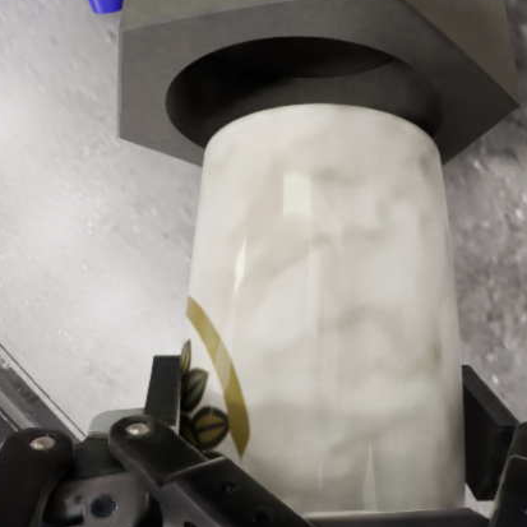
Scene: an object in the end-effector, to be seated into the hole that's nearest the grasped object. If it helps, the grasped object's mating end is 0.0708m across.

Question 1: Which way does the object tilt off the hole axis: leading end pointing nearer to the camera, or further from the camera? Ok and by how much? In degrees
3 degrees nearer
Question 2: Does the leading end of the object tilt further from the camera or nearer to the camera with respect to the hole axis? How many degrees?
3 degrees nearer
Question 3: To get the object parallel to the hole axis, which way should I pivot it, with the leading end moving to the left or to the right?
right
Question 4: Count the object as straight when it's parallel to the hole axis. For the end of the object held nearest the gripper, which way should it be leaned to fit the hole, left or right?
left
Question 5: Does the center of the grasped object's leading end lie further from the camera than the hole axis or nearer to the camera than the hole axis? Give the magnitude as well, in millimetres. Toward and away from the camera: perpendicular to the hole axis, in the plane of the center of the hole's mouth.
7.4 mm further
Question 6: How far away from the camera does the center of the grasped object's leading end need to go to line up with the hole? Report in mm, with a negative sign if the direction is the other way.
-7.4
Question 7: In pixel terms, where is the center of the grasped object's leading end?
(321, 150)
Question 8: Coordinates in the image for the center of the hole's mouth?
(304, 116)
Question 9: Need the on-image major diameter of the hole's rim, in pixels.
279
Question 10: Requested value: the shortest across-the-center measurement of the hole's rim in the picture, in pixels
134
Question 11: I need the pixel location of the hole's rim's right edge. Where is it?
(441, 124)
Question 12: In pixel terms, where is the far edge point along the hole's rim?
(304, 171)
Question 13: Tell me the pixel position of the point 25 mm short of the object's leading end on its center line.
(322, 235)
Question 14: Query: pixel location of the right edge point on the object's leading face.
(433, 154)
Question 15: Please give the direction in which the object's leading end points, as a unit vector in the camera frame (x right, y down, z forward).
[0.03, -1.00, 0.03]
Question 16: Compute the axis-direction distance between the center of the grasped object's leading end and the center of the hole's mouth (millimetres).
6.9
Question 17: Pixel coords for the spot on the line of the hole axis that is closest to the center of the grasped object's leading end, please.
(303, 138)
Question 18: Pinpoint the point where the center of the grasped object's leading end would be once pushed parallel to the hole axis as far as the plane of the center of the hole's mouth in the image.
(322, 129)
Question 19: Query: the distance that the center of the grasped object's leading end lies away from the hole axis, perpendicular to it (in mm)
8.9
